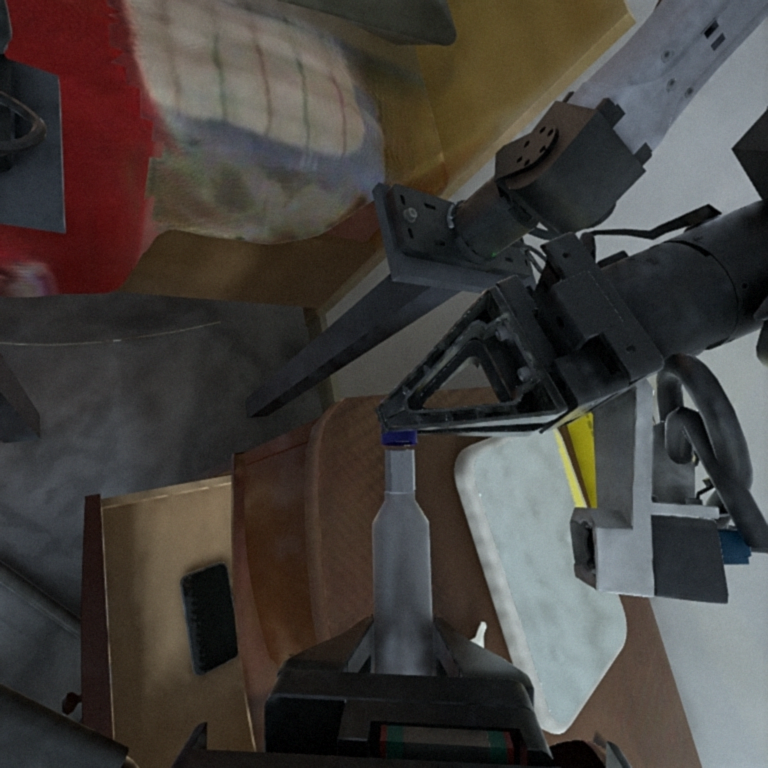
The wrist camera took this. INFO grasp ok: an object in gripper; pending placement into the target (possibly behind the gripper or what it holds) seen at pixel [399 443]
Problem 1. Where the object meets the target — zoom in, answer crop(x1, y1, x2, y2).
crop(330, 420, 500, 590)
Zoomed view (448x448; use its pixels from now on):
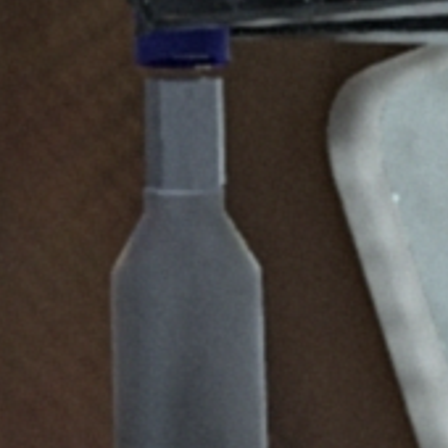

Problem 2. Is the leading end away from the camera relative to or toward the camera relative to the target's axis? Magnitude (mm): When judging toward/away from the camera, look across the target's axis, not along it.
Unclear from this view: probably between 14 mm toward and 2 mm away. A closer look or another angle would help.

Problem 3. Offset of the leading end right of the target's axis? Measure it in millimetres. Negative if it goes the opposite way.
0

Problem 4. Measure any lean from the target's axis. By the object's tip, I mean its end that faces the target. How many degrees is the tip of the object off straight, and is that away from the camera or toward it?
9°, toward the camera

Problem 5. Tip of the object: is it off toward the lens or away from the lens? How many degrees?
Toward the lens, 9°
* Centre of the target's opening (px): (182, 62)
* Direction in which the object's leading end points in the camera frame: [-0.02, -0.99, 0.12]
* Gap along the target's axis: 4 mm
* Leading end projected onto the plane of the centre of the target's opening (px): (182, 55)
